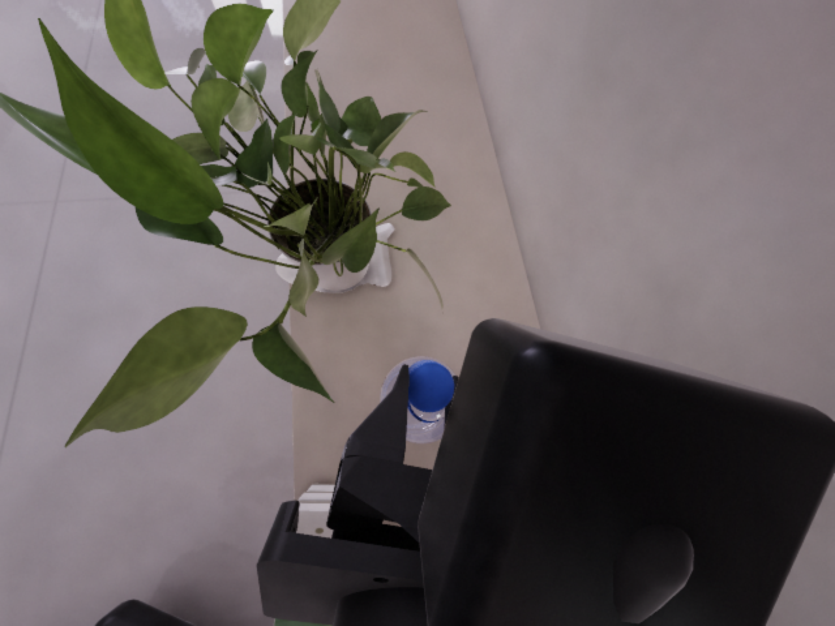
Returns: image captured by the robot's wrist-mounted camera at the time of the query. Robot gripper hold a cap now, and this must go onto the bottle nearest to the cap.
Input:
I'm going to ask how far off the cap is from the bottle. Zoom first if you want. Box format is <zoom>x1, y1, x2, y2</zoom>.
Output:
<zoom>330, 310, 470, 450</zoom>
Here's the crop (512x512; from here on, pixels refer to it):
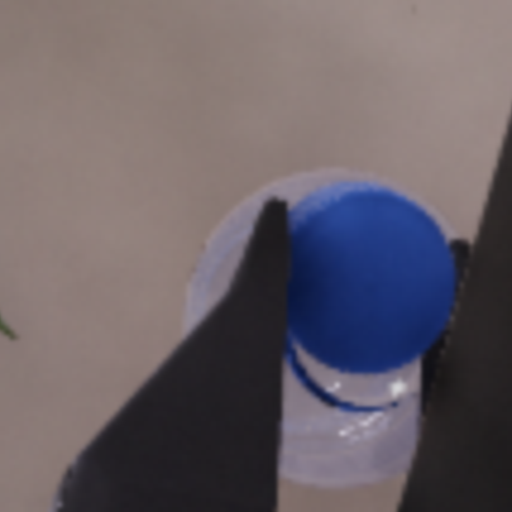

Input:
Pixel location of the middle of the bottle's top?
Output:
[371, 326]

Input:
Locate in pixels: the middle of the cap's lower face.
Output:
[353, 271]

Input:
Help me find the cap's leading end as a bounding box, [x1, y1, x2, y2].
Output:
[265, 181, 440, 363]

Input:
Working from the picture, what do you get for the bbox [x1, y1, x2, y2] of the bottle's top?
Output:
[297, 250, 444, 405]

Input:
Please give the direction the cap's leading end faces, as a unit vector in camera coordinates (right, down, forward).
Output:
[-0.16, 0.11, 0.98]

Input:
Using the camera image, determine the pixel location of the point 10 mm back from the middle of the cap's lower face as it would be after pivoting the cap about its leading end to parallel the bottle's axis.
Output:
[361, 269]

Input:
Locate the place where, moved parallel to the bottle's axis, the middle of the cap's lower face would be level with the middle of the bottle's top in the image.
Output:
[348, 272]

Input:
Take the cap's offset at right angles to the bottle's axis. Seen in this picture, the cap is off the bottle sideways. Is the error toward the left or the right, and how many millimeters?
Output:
Toward the left, 3.9 mm

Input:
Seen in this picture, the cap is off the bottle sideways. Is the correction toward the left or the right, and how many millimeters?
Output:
Toward the right, 3.9 mm

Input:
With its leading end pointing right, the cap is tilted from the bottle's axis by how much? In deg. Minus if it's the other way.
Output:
-3

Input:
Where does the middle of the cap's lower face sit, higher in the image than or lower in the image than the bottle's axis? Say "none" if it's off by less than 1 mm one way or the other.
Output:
Higher

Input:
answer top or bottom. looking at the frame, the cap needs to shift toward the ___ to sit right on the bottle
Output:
bottom

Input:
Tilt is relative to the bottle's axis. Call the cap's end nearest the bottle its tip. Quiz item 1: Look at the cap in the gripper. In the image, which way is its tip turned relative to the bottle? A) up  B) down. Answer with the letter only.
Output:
A

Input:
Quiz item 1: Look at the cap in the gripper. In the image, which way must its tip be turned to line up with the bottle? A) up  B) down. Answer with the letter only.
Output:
B
